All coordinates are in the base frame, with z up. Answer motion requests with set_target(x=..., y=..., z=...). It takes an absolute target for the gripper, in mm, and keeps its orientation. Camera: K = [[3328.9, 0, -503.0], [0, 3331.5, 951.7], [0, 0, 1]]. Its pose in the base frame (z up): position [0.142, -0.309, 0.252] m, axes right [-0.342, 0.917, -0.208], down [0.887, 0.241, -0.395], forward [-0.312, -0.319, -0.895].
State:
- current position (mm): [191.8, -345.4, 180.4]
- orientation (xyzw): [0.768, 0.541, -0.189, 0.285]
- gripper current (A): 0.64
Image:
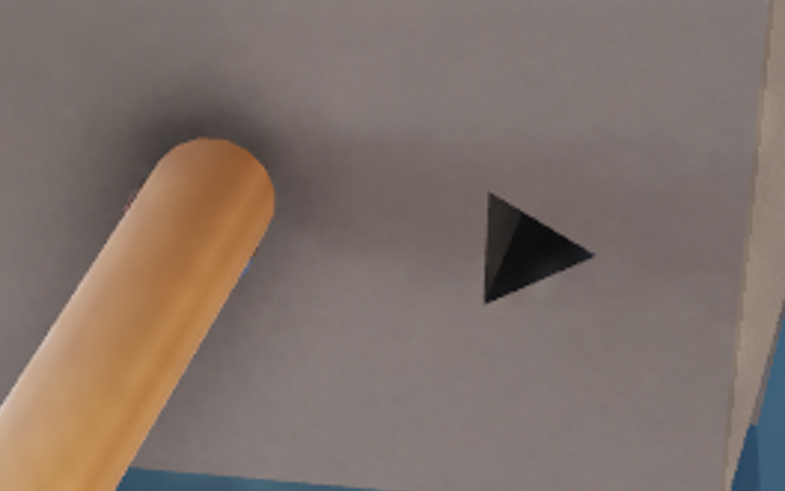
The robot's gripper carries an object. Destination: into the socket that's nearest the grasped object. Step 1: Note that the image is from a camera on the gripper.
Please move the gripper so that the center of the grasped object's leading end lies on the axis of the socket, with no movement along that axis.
set_target(x=193.7, y=-347.0, z=177.0)
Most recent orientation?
[0.768, 0.541, -0.189, 0.285]
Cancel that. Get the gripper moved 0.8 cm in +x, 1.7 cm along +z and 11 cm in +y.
set_target(x=199.8, y=-235.4, z=197.4)
